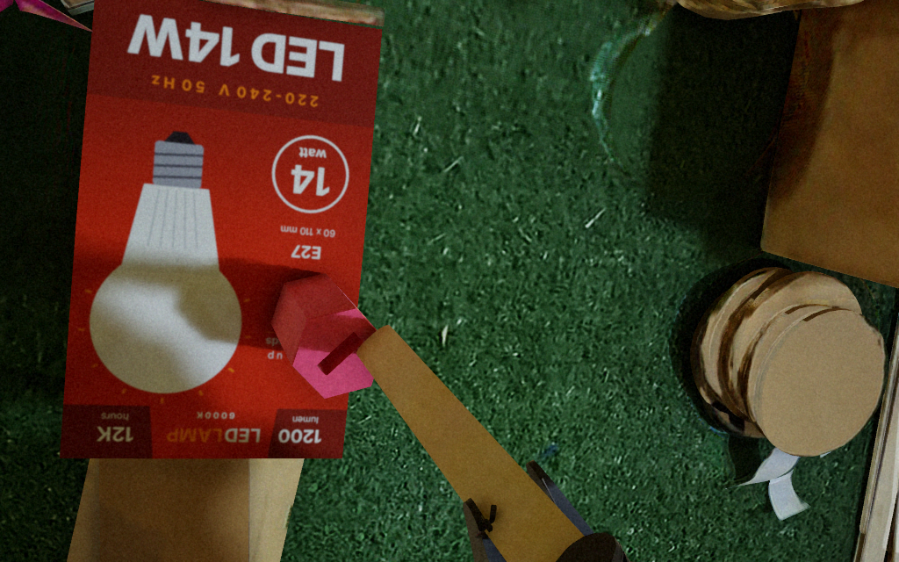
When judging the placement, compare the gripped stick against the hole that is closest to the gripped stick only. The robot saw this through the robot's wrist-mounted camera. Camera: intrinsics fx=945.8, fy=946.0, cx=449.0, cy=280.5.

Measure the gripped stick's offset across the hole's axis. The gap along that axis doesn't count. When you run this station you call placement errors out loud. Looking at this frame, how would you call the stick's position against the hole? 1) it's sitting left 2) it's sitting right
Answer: 2
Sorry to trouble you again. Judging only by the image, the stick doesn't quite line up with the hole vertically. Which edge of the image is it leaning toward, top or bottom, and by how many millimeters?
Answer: Top, 3.0 mm
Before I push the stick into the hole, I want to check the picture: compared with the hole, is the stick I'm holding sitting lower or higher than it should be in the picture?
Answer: higher
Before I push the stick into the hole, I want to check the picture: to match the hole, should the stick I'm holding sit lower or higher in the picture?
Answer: lower
